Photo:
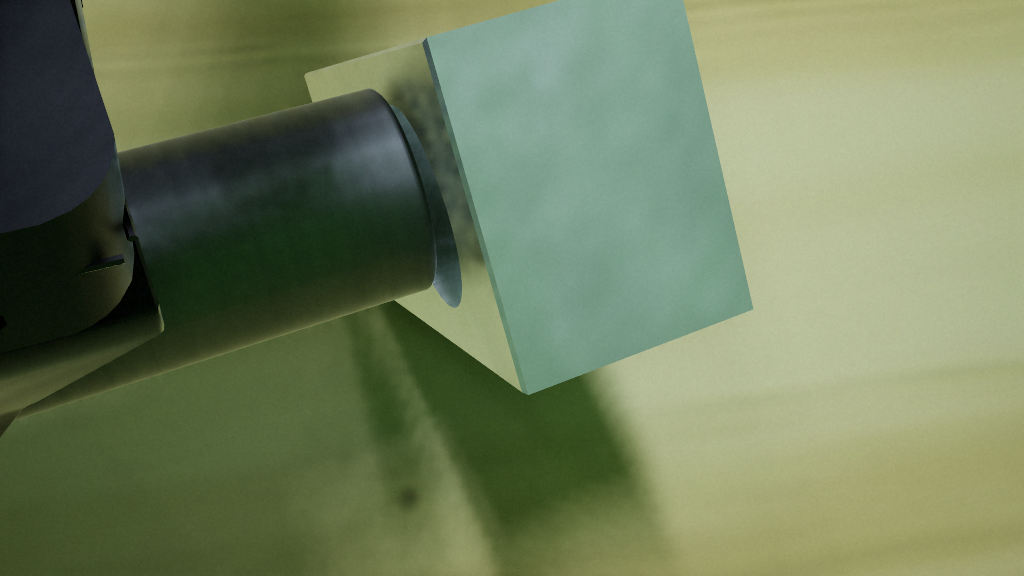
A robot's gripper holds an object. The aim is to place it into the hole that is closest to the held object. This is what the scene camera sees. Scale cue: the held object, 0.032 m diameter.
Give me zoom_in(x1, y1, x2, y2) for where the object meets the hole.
zoom_in(40, 0, 540, 500)
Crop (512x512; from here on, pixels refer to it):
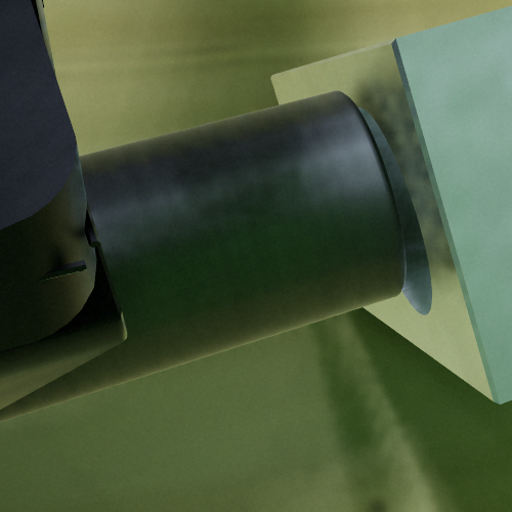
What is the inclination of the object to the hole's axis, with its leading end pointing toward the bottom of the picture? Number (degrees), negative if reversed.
+2
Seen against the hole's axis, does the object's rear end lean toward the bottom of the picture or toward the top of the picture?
Up
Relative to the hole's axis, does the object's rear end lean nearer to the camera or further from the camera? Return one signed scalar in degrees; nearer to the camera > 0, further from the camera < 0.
+2
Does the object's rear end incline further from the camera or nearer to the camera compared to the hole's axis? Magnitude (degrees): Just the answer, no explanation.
Nearer, 2 deg
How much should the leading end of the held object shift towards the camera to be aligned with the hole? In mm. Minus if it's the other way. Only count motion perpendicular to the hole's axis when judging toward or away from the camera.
-0.6
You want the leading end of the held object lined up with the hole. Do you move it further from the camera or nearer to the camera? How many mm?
Further, 0.6 mm
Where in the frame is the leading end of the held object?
(368, 194)
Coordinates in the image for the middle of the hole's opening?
(390, 212)
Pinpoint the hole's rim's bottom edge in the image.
(423, 315)
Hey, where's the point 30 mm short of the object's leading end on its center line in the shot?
(170, 250)
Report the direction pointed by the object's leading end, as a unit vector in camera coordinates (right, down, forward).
[0.91, -0.30, 0.29]
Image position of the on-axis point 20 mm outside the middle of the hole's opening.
(263, 253)
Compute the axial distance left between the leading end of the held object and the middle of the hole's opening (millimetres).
2.5 mm
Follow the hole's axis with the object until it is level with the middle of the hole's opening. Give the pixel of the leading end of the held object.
(383, 189)
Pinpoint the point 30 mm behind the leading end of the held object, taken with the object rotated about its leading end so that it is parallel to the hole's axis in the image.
(172, 256)
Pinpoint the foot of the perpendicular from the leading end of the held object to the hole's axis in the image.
(375, 217)
